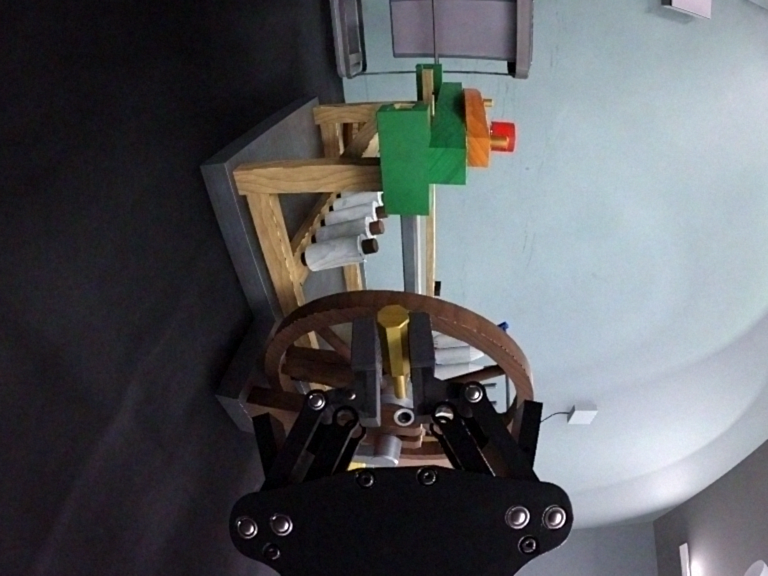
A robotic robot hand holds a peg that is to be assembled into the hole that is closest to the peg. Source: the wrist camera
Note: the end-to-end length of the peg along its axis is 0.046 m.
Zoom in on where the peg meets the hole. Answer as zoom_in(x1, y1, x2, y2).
zoom_in(340, 300, 470, 430)
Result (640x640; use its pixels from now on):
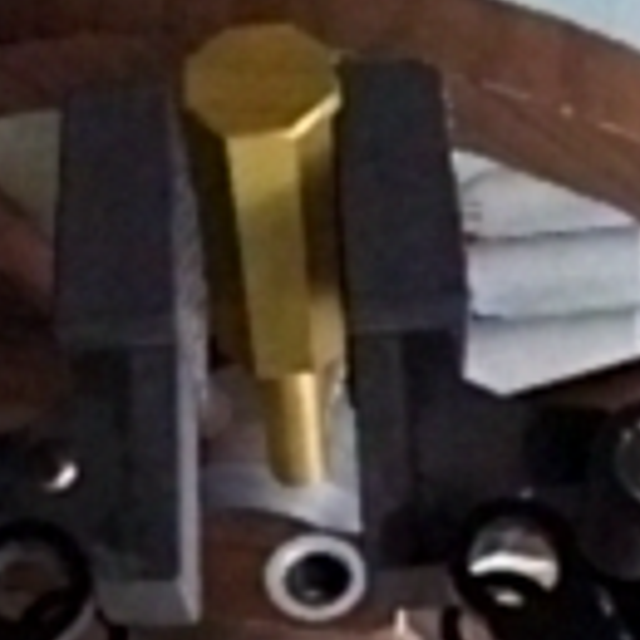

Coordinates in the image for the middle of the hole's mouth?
(315,577)

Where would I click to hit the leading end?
(299,468)

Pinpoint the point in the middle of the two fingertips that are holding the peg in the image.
(260,127)

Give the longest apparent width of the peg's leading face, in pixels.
61 px

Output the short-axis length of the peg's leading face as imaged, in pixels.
51 px

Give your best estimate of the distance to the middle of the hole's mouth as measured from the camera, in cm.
17.3 cm

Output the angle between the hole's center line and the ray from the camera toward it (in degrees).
30°

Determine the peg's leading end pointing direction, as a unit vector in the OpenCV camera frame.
[0.09, 0.75, 0.65]

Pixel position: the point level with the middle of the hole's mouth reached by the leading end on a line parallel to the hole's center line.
(315,599)

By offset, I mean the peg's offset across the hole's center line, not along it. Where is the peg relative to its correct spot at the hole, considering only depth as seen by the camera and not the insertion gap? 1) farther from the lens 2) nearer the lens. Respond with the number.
2

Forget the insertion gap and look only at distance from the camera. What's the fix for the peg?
Move it away from the camera.

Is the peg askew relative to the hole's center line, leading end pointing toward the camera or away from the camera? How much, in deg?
Away, 1°
